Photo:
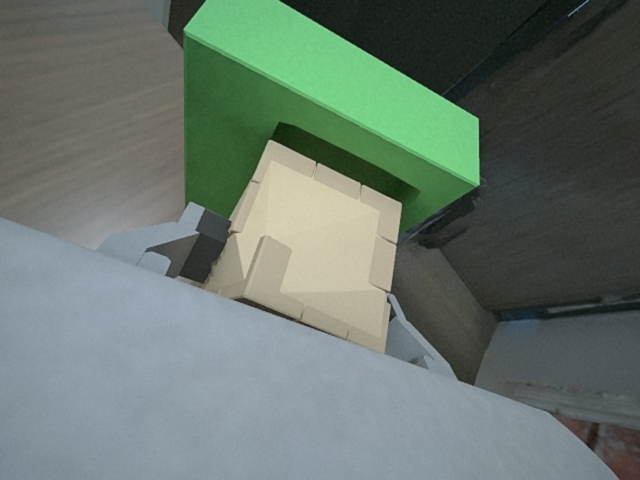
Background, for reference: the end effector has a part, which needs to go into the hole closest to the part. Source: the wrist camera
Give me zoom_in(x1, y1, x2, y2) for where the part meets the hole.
zoom_in(180, 70, 490, 380)
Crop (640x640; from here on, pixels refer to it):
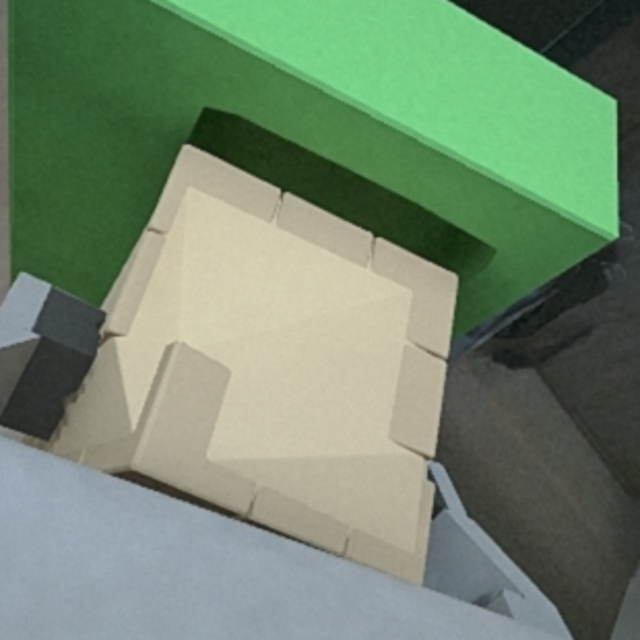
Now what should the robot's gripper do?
Move the part 3.6 mm right and 4.4 mm toward the camera. Then slide it straight in.
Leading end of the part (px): (273, 280)
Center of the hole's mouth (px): (296, 263)
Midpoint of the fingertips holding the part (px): (236, 402)
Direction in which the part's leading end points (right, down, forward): [0.23, -0.86, 0.45]
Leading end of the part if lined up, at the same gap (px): (293, 273)
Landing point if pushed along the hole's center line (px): (276, 270)
